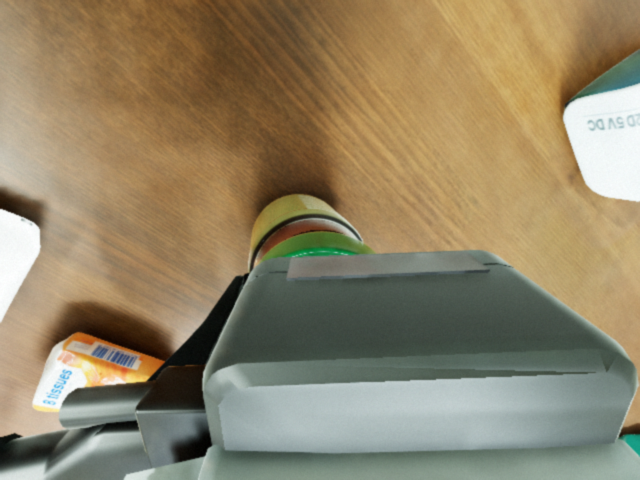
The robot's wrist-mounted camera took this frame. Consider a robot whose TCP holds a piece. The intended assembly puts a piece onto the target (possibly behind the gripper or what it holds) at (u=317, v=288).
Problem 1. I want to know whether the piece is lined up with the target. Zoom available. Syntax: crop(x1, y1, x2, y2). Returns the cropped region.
crop(200, 170, 450, 420)
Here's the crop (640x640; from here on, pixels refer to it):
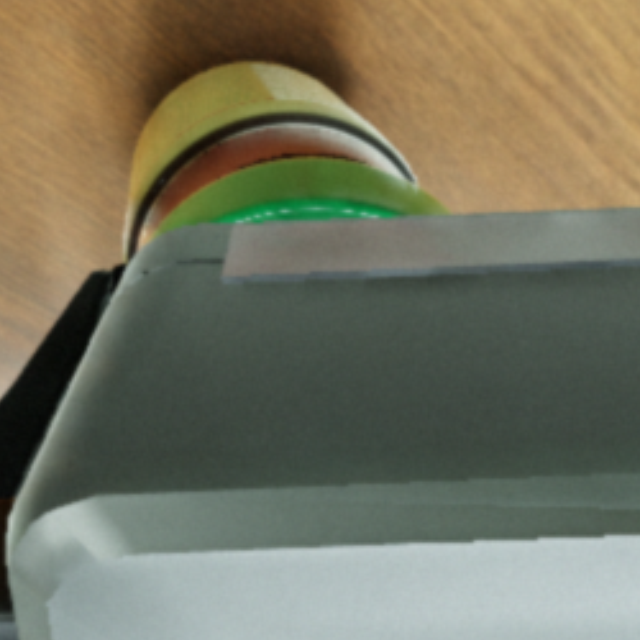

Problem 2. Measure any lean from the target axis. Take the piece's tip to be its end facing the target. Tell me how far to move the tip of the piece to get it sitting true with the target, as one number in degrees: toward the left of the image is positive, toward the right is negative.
9°

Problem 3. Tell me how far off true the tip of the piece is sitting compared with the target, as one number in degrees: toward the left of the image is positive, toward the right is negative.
-9°
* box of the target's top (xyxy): [140, 154, 451, 439]
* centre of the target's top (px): (301,304)
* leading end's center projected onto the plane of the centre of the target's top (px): (300,310)
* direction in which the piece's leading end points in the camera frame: [-0.02, -0.34, 0.94]

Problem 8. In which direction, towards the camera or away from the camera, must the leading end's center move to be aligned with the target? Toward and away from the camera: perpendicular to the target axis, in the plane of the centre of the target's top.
towards
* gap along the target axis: 9.6 mm
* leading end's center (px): (310,336)
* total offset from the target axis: 1.3 mm
